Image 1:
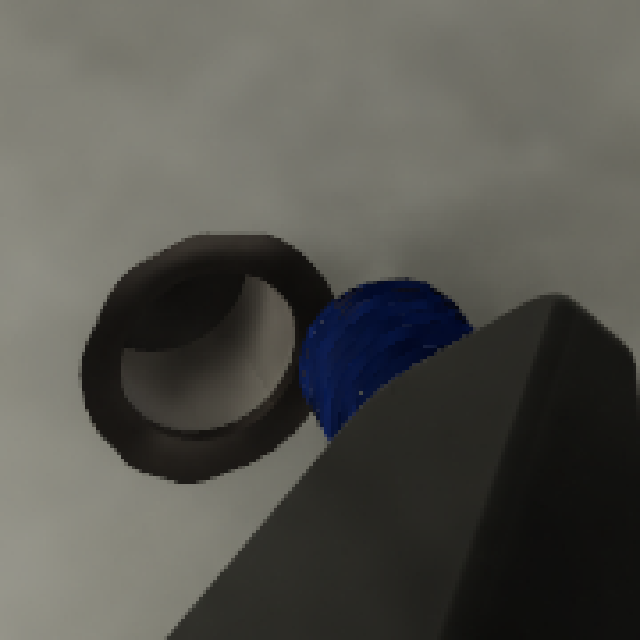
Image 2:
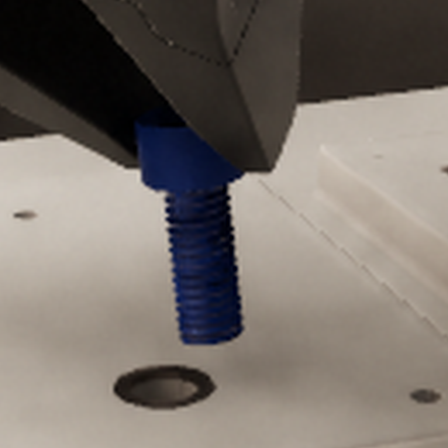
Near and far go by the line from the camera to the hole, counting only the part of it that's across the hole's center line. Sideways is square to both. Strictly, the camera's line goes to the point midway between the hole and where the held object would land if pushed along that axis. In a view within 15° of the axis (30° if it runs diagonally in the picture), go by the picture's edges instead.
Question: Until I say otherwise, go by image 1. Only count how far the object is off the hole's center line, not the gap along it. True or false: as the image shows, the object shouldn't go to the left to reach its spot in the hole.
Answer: False
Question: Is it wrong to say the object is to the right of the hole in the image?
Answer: No
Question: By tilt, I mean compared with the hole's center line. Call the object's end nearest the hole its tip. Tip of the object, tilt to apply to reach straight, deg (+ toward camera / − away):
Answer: 6°
